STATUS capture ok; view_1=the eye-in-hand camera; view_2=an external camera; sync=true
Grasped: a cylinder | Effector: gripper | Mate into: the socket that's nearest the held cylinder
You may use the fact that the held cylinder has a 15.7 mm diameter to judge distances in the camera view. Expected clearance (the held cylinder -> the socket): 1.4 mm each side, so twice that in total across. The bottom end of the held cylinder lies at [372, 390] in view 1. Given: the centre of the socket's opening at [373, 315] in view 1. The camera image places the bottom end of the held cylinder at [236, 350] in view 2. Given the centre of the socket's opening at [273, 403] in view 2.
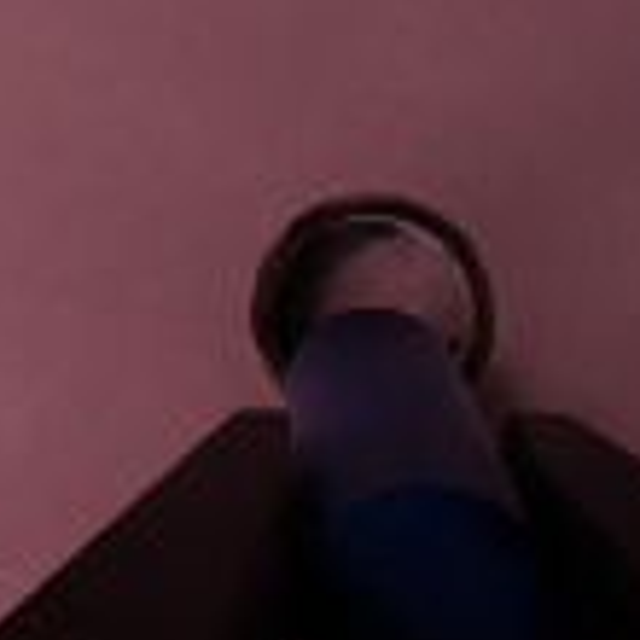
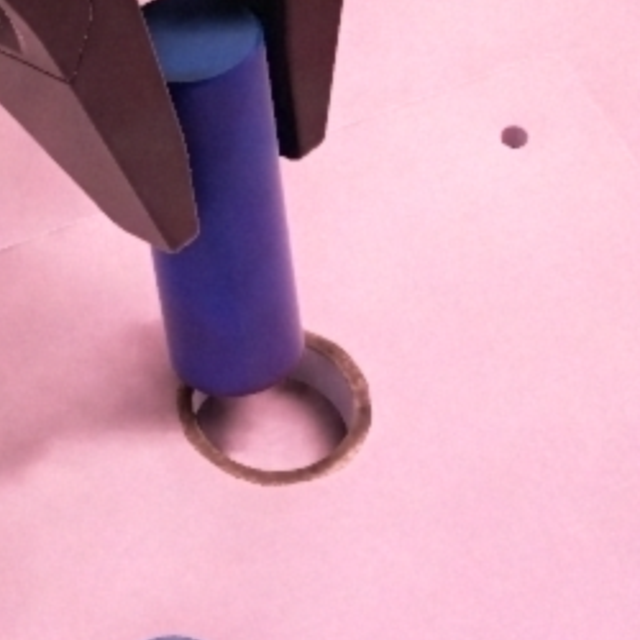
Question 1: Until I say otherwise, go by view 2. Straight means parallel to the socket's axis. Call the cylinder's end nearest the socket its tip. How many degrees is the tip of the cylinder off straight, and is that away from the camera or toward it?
8°, toward the camera
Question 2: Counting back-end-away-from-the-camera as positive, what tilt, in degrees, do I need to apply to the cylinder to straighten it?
-8 degrees
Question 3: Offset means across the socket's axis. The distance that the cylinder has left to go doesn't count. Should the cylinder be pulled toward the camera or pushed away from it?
pulled
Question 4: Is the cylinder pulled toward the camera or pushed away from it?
pushed
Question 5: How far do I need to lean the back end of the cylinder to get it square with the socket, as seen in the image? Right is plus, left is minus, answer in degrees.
10°
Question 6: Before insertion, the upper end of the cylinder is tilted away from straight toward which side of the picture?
Left
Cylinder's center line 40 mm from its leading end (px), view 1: [410, 558]
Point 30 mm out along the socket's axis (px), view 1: [396, 313]
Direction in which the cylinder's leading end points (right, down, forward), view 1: [0.01, -0.16, 0.99]
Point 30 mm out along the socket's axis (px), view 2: [291, 252]
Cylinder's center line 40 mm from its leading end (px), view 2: [198, 97]
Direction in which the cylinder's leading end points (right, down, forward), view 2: [0.14, 0.70, 0.70]
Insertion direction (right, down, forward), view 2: [-0.01, 0.58, 0.81]
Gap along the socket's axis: 3.3 mm
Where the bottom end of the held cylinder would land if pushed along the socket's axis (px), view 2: [234, 365]
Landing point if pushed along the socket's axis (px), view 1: [370, 389]
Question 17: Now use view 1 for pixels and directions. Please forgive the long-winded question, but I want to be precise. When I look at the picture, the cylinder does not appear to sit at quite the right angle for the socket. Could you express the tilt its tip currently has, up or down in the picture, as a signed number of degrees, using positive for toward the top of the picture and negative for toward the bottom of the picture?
+13°
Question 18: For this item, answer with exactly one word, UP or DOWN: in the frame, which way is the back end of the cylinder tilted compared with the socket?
DOWN
